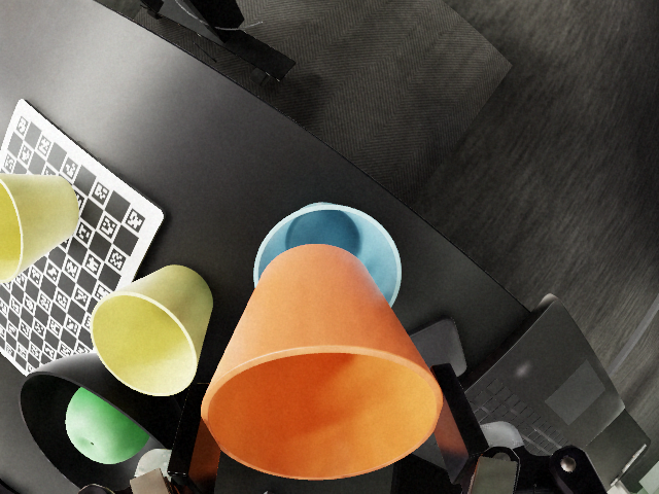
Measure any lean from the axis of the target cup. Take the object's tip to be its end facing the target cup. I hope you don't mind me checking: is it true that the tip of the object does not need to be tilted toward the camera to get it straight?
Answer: Yes
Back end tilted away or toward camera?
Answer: away
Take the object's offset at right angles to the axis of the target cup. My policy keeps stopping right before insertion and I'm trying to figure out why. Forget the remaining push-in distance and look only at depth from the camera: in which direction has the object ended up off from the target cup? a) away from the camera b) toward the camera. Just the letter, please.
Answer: a
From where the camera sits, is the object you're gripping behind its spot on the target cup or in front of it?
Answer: Behind
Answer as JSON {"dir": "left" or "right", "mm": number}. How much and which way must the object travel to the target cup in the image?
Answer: {"dir": "right", "mm": 7.4}
